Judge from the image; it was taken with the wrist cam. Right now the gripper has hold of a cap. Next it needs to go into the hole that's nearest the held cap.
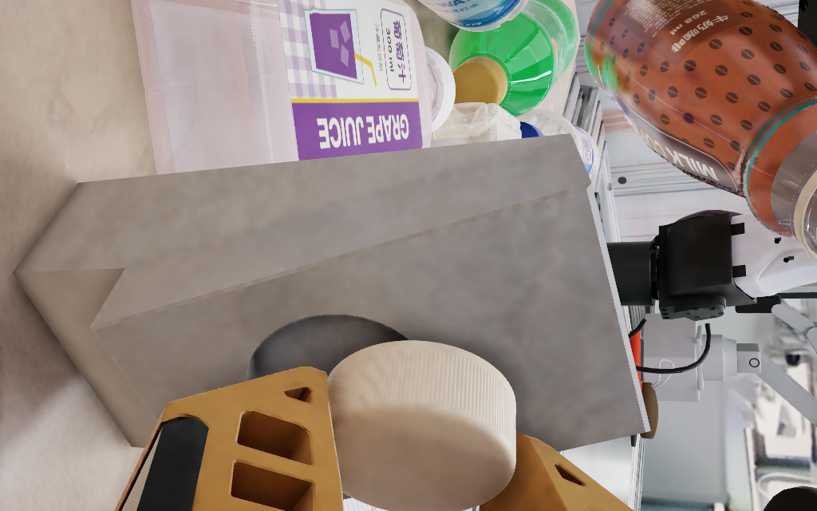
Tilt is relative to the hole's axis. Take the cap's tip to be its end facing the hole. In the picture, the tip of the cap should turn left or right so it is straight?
left
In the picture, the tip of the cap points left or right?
right
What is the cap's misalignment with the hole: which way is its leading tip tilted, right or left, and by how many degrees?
Right, 3 degrees
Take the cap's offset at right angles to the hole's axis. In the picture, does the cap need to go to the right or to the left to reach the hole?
It needs to go to the left.
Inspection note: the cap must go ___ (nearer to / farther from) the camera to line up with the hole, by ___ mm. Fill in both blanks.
Farther from, 2.2 mm
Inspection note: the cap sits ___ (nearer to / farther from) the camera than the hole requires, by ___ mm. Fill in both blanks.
Nearer to, 2.2 mm
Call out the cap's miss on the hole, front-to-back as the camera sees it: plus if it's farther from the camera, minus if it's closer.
-2.2 mm
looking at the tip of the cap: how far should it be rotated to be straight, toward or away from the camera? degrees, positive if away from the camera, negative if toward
+11°
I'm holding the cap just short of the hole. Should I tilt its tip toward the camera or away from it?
Away from the camera.
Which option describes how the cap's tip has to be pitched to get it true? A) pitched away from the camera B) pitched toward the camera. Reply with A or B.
A
